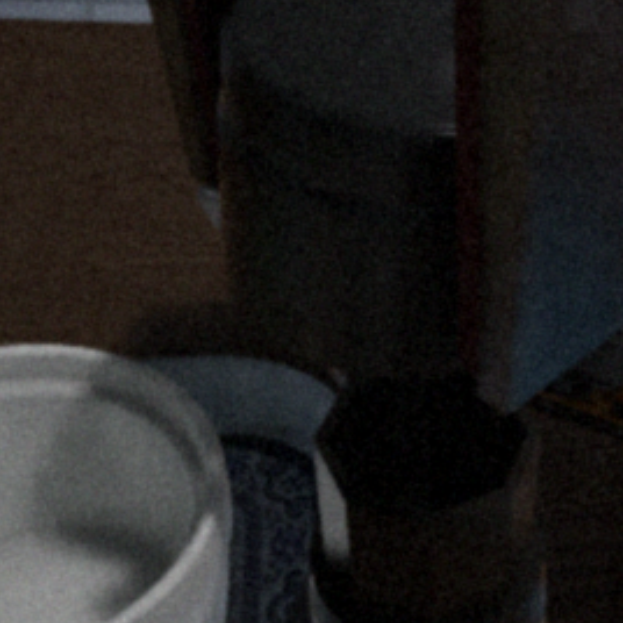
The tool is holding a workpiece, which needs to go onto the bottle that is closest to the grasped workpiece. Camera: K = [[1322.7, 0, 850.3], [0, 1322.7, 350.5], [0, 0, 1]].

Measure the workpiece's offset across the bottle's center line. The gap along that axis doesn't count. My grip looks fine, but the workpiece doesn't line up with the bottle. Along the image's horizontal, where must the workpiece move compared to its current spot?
To the right of it.
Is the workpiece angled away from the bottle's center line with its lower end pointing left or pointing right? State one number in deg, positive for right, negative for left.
-4.6
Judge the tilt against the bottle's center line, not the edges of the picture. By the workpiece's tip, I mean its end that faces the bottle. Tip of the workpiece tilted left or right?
Left
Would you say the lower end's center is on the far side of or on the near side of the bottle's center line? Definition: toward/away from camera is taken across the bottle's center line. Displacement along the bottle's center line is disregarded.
Near side
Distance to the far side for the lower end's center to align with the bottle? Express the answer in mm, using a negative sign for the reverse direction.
3.1
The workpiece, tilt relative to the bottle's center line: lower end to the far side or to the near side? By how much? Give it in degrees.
4.0 deg to the near side
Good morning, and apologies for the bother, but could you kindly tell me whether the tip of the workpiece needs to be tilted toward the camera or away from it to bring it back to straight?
Away
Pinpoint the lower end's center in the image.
x=394, y=266
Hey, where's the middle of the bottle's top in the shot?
x=429, y=435
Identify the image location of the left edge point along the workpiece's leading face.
x=222, y=257
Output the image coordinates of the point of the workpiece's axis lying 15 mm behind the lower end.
x=403, y=143
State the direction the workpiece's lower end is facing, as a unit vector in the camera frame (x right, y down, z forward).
[-0.28, 0.72, 0.64]
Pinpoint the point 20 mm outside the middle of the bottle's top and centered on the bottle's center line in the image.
x=427, y=320
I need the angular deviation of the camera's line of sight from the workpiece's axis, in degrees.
49.3
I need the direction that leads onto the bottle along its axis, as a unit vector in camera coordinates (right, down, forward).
[-0.22, 0.67, 0.71]
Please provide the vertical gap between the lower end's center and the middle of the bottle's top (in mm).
31.3
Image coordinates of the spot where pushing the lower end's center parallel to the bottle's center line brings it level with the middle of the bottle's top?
x=401, y=457
